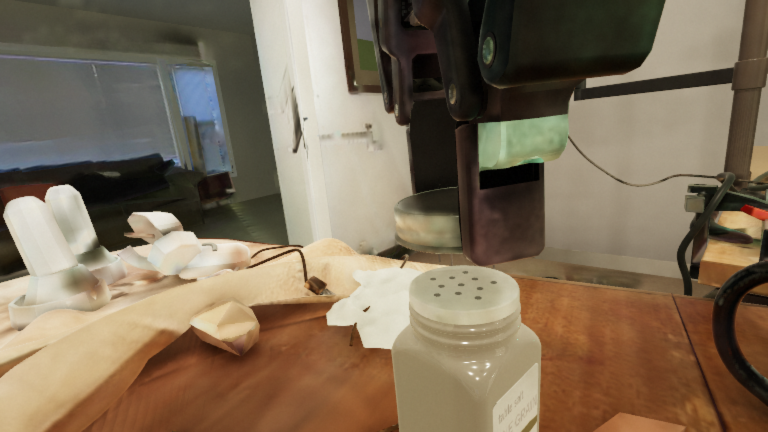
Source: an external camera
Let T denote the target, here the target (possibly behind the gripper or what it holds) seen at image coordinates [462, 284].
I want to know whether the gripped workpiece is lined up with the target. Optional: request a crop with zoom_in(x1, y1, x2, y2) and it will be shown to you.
zoom_in(350, 160, 570, 380)
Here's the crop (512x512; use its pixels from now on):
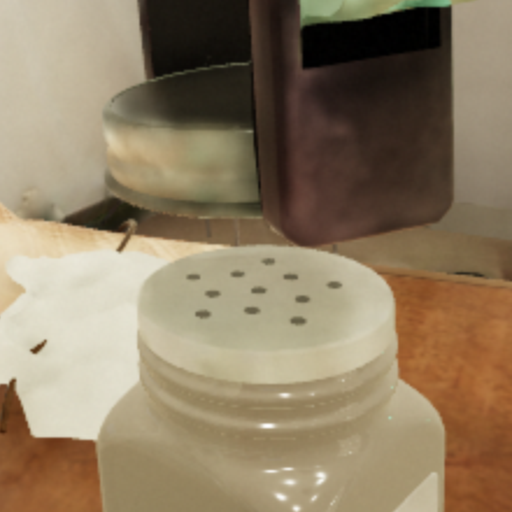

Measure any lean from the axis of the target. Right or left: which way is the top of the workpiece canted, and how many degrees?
Left, 2 degrees

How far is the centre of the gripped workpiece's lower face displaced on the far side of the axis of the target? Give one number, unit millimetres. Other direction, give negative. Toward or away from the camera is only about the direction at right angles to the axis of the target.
-3.1

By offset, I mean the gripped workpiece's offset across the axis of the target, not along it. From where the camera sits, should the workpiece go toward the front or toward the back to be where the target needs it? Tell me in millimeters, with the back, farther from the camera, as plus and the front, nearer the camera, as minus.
+3.1 mm

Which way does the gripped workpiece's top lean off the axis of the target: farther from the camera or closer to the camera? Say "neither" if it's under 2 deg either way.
neither

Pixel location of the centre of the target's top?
x=261, y=288

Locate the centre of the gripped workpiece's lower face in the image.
x=255, y=164

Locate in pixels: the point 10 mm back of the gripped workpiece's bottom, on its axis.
x=250, y=98

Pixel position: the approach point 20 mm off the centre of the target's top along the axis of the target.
x=255, y=165

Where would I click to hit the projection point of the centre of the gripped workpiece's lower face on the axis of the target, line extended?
x=255, y=158

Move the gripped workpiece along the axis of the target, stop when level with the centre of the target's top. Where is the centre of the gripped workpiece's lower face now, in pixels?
x=261, y=297

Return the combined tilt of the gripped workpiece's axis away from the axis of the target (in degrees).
2 deg
